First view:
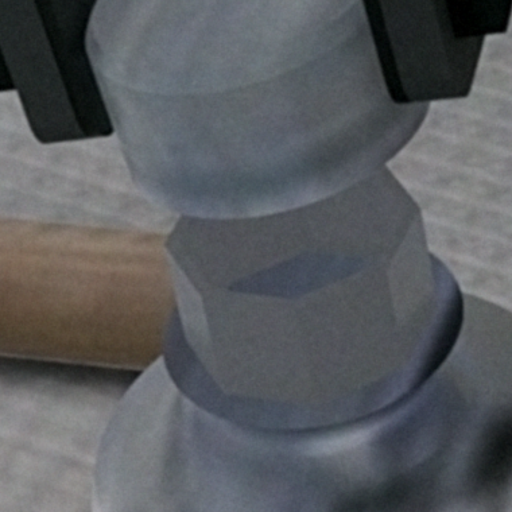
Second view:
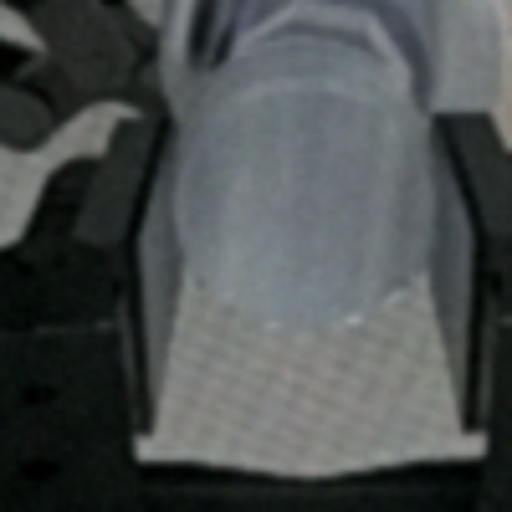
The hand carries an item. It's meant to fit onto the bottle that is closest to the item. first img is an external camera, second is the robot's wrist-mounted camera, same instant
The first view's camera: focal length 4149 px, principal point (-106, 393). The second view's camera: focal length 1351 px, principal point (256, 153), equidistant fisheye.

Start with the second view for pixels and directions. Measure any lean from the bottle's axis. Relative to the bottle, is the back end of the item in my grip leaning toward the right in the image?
Yes

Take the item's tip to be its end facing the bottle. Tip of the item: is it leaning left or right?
Left.

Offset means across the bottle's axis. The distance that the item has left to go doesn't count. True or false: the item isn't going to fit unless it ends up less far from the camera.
True

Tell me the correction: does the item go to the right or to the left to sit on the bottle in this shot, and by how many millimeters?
To the left, 0.8 millimeters

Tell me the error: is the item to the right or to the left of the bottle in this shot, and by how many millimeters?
To the right, 0.8 millimeters
